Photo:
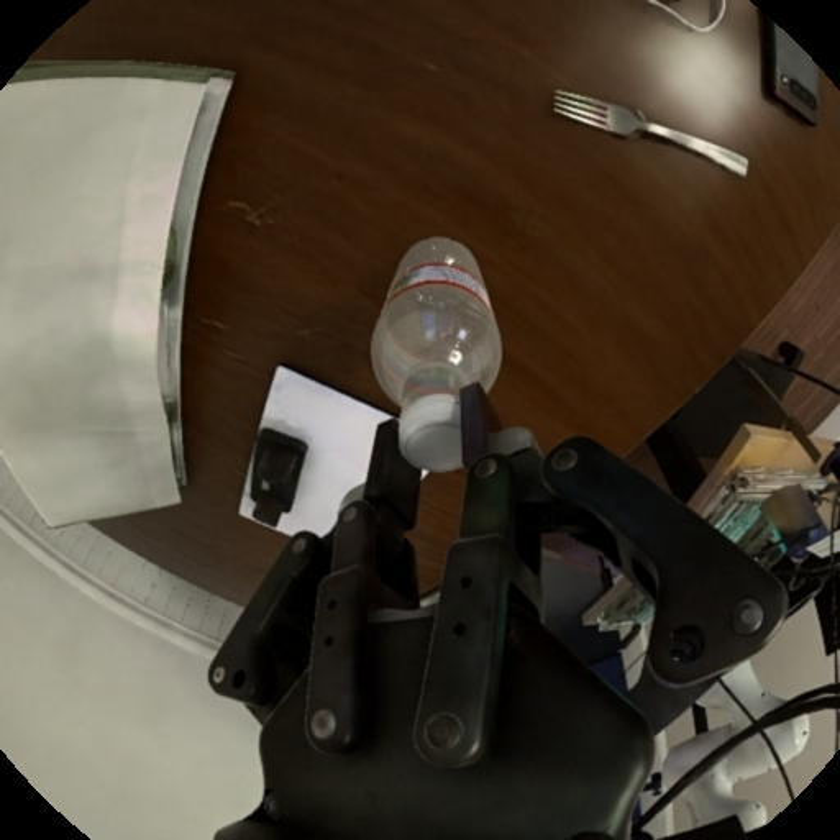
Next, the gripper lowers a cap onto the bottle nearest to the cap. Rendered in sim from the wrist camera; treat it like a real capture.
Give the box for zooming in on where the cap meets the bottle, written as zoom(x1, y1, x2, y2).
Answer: zoom(370, 330, 540, 500)
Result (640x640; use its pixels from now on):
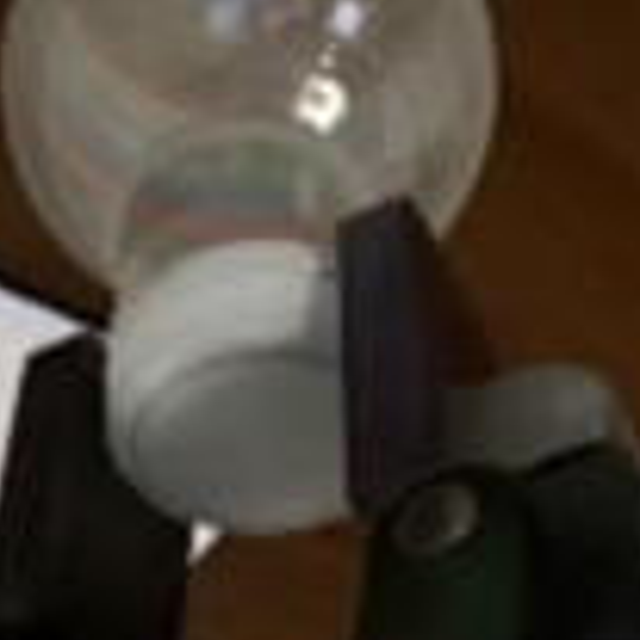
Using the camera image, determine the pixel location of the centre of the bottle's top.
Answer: (239, 303)
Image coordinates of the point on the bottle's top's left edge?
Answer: (114, 300)
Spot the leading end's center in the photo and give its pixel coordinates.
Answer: (258, 352)
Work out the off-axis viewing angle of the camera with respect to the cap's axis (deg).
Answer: 46°
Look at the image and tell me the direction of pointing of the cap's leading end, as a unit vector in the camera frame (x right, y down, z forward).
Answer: [-0.01, -0.71, 0.71]
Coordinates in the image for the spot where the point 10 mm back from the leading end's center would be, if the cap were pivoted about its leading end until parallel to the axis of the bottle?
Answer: (257, 422)
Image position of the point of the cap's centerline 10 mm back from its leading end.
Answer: (264, 431)
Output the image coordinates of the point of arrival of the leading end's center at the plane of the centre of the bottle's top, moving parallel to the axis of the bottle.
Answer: (259, 302)
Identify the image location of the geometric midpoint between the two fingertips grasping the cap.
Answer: (264, 344)
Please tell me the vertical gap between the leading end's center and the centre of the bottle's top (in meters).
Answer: 0.0080 m
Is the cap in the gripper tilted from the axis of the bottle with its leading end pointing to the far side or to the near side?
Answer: near side
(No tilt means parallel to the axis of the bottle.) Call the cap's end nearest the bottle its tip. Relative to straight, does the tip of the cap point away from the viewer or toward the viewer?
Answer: toward
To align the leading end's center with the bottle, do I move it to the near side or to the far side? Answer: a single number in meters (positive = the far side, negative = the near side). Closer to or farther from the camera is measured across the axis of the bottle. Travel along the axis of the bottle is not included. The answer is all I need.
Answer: 0.0003
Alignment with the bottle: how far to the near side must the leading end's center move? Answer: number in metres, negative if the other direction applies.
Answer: -0.0003
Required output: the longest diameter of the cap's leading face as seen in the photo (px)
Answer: 305 px
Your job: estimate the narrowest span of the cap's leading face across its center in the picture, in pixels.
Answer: 212 px
